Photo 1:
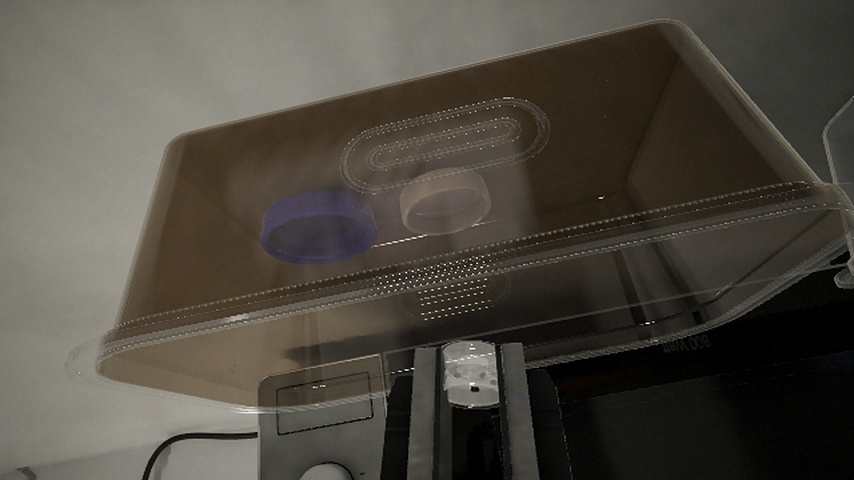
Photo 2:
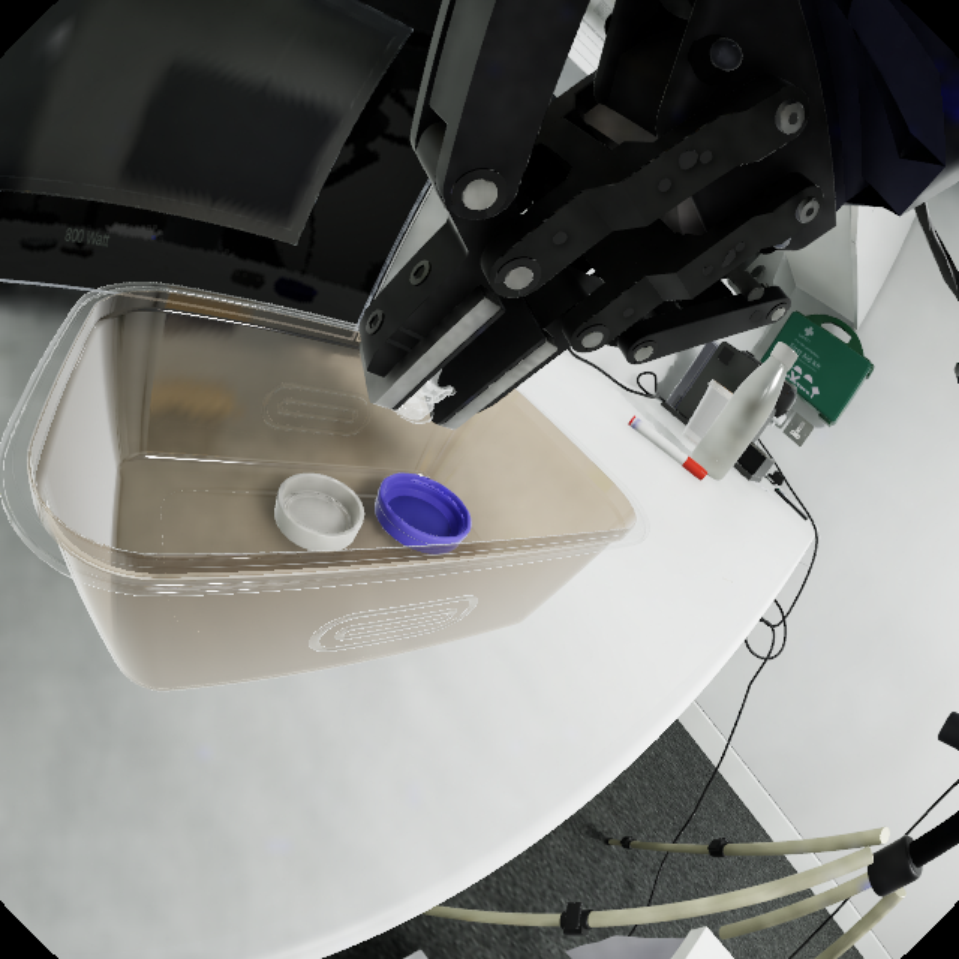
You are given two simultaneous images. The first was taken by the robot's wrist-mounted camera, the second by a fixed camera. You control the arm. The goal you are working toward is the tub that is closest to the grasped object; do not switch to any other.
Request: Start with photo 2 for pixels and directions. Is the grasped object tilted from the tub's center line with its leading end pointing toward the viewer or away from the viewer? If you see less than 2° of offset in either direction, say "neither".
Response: Away
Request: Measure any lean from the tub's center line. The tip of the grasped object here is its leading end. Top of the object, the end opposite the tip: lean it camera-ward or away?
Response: Away
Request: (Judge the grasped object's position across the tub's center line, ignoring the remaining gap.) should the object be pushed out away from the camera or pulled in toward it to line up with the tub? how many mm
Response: pushed out away from the camera, 4.1 mm
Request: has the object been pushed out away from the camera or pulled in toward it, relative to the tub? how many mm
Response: pulled in toward the camera, 4.1 mm
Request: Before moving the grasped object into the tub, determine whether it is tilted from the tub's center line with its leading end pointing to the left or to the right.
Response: Left
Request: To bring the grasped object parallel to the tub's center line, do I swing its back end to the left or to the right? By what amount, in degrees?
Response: Left, 17°
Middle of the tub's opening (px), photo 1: (469, 345)
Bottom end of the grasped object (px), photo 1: (472, 353)
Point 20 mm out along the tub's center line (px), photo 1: (485, 421)
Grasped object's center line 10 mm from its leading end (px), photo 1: (472, 390)
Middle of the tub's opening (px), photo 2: (390, 398)
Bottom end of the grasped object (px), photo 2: (399, 397)
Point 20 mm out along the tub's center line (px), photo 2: (422, 332)
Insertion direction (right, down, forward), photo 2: [-0.47, 0.76, 0.44]
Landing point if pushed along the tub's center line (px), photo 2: (395, 407)
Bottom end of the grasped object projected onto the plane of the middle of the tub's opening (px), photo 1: (470, 341)
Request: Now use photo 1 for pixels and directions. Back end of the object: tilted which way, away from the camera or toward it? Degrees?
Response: Toward the camera, 13°
